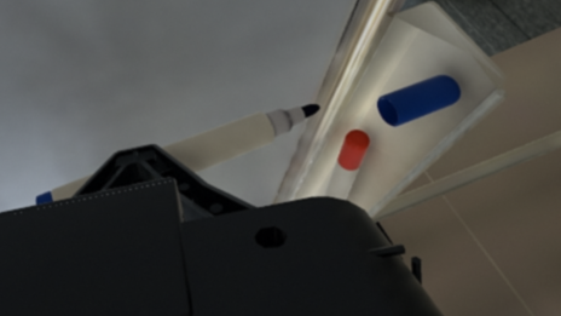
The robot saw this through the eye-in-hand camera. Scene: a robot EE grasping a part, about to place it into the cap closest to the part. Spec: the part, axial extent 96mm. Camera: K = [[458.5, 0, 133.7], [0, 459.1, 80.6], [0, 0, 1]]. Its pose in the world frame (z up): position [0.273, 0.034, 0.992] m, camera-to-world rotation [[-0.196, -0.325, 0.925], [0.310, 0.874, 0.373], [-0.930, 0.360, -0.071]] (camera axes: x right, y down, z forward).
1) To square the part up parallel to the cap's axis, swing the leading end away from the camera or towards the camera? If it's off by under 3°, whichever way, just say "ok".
Towards

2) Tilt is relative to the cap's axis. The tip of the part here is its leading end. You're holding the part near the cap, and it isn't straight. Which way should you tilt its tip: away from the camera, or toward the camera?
toward

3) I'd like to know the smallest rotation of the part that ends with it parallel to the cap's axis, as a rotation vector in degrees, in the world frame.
[-4, 5, 0]

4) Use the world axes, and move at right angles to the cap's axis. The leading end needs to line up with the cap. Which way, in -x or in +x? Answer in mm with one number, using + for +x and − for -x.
-7.5

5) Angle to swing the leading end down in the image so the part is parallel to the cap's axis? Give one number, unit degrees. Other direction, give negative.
-1

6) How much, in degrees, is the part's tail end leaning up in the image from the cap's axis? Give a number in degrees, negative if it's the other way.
+1

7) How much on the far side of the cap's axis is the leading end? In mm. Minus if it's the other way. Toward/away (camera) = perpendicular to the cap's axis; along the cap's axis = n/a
+2.3

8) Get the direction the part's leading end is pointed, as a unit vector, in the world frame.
[0.08, 0.07, -0.99]
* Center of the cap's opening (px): (387, 111)
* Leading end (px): (319, 106)
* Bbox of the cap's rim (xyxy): [378, 98, 397, 124]
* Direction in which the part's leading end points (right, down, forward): [0.93, -0.32, 0.17]
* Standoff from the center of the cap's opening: 18.8 mm
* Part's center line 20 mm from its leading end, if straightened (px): (264, 128)
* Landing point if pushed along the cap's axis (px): (369, 86)
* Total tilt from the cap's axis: 6°
